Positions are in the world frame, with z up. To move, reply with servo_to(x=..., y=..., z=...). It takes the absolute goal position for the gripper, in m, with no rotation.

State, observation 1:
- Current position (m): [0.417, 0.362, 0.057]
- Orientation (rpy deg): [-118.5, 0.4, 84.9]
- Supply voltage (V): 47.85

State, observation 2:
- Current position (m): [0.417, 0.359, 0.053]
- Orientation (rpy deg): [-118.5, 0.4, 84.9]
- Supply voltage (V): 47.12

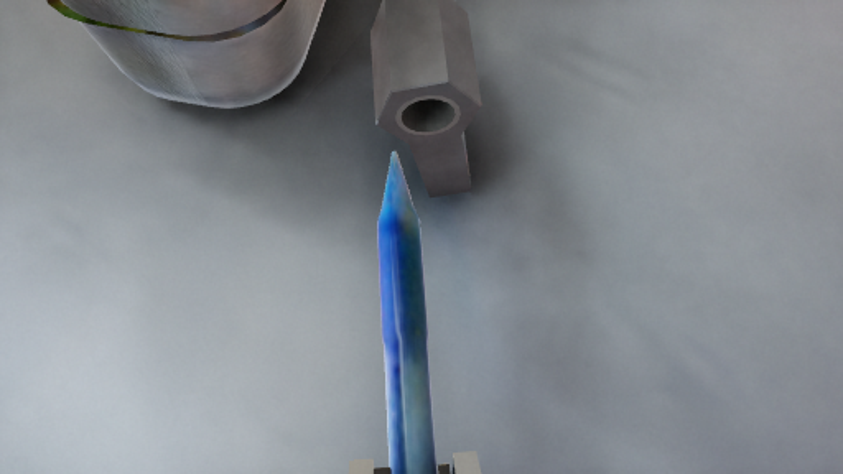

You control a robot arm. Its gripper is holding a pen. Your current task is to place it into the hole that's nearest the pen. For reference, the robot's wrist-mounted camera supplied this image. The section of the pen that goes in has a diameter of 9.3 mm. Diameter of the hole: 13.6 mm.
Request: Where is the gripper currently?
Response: [0.417, 0.359, 0.053]

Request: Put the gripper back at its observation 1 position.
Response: servo_to(x=0.417, y=0.362, z=0.057)
